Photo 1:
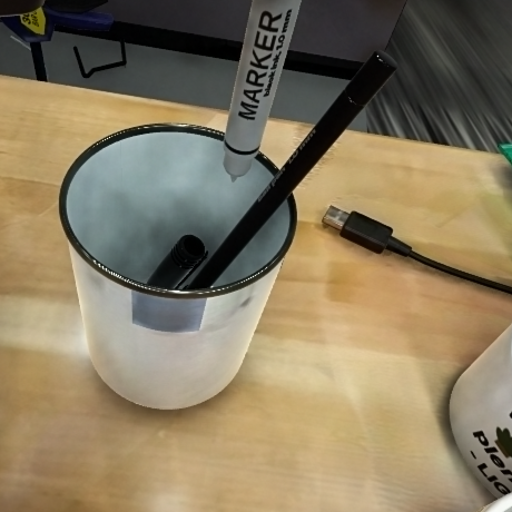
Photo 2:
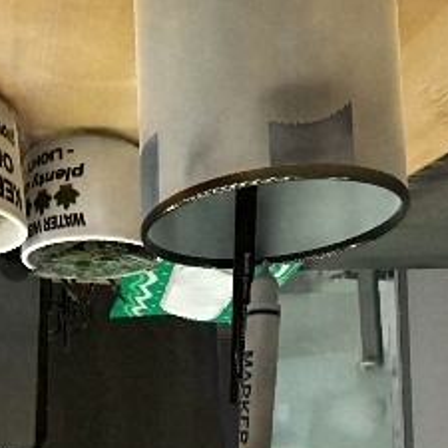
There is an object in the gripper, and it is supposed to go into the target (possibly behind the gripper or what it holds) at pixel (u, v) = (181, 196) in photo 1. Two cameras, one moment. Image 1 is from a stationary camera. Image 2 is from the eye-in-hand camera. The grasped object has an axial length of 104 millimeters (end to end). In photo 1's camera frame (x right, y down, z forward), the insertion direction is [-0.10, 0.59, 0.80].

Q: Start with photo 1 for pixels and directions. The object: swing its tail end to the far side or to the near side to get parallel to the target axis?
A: far side
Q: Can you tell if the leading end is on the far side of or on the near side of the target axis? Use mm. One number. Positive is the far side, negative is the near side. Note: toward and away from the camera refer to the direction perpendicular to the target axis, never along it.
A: 7.3
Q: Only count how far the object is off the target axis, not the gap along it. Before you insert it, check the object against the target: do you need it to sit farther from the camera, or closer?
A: Closer
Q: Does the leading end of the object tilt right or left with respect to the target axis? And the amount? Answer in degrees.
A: left, 1°
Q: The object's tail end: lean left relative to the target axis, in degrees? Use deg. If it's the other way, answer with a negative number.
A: -1
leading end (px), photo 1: (233, 181)
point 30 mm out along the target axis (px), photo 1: (189, 115)
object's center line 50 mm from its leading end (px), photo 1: (267, 36)
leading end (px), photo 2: (265, 260)
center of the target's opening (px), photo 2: (268, 233)
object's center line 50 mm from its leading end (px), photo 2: (258, 415)
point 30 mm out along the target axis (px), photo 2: (273, 337)
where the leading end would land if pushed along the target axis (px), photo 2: (265, 251)
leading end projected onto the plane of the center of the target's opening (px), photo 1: (231, 187)
